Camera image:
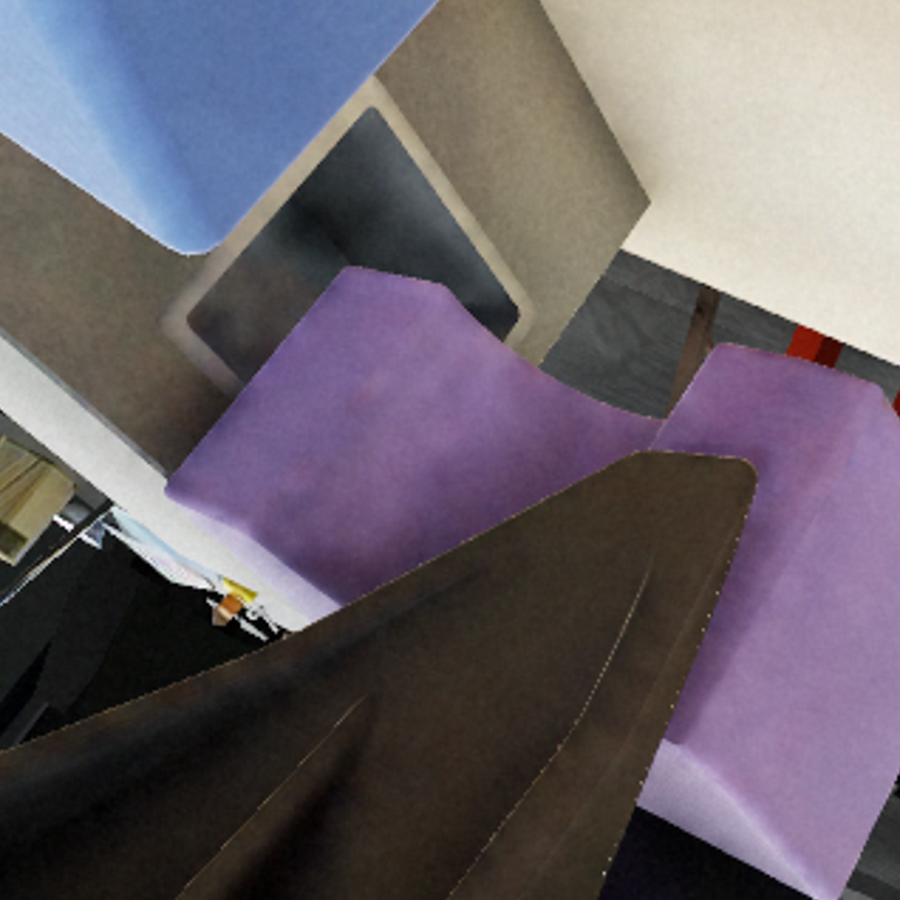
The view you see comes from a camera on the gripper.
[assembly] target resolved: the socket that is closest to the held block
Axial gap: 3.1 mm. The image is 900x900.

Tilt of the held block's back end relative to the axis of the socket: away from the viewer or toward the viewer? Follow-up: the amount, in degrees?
1 degree away

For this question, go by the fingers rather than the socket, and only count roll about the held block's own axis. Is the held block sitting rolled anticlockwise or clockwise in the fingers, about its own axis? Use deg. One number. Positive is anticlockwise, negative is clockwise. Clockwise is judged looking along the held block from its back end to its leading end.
0

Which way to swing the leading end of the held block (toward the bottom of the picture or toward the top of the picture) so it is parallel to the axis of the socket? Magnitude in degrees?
1 degree down
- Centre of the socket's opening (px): [374, 317]
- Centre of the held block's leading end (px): [346, 465]
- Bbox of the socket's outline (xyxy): [182, 100, 522, 517]
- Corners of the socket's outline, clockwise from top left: [371, 100], [522, 314], [377, 517], [182, 321]
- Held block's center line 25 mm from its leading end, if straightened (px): [478, 511]
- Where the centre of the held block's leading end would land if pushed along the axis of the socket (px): [331, 459]
